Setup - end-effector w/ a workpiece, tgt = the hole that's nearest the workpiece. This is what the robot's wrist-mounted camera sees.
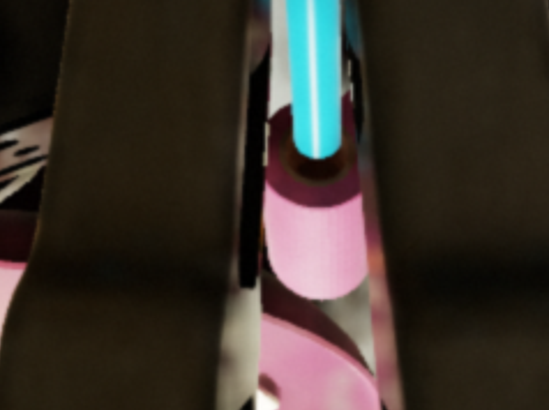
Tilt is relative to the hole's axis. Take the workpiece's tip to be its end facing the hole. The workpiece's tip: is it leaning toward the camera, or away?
toward
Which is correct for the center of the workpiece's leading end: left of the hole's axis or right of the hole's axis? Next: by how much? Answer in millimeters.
0 mm
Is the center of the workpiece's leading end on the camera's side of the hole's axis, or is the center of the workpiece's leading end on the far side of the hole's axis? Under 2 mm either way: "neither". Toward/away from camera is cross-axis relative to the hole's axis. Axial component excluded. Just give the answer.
neither
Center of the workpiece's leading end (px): [317, 139]
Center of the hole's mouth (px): [316, 150]
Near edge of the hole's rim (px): [317, 180]
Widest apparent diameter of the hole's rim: 64 px
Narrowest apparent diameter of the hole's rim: 59 px
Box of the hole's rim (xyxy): [284, 121, 349, 180]
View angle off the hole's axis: 28°
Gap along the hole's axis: 4 mm
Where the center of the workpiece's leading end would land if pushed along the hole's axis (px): [317, 151]
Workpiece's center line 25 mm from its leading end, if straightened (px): [314, 46]
